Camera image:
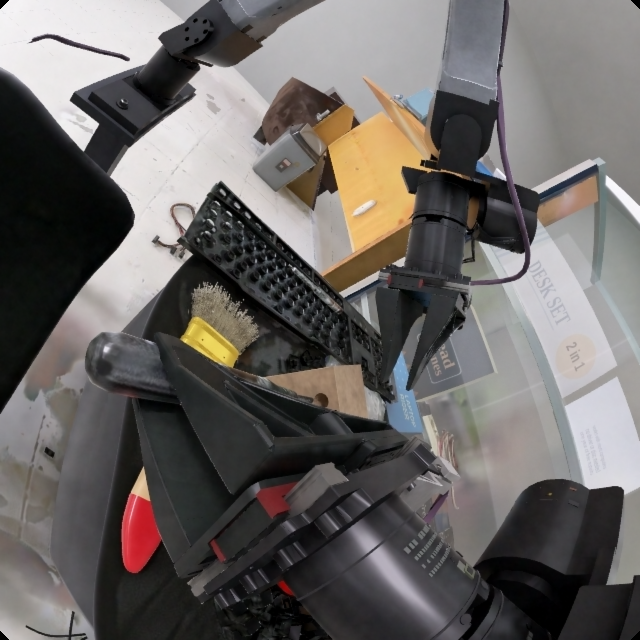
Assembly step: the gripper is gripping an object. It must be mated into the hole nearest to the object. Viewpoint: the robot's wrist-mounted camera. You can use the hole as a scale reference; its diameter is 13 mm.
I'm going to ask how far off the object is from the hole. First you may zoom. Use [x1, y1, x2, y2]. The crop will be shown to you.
[260, 350, 360, 450]
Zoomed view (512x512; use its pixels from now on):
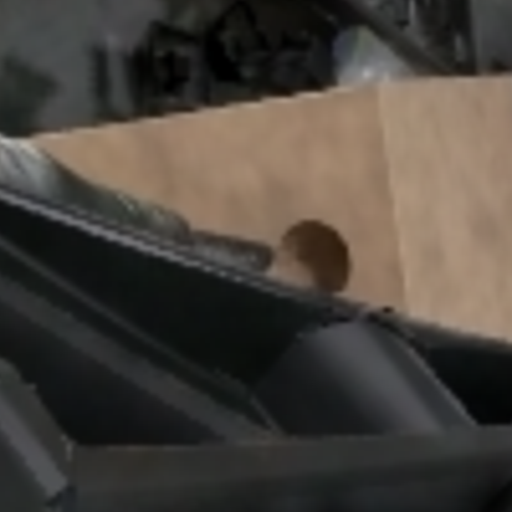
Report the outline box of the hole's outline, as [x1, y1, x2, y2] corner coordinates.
[276, 220, 350, 305]
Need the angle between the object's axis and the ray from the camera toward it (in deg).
33 degrees
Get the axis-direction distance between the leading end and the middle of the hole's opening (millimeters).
12.0 mm
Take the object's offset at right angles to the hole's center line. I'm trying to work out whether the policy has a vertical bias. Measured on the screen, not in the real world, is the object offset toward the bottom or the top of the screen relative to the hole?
Top
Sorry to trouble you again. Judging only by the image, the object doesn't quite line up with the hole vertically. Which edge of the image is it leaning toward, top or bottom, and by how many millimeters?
Top, 2.4 mm
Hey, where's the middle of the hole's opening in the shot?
(313, 263)
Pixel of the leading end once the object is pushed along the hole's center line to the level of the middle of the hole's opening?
(307, 248)
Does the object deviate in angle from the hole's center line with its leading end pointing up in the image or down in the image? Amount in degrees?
Down, 10 degrees
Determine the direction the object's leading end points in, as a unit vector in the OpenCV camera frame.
[0.52, 0.29, 0.80]
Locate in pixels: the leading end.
(262, 257)
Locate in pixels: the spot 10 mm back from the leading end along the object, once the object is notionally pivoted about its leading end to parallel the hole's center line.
(220, 265)
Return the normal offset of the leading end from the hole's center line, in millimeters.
2.4 mm
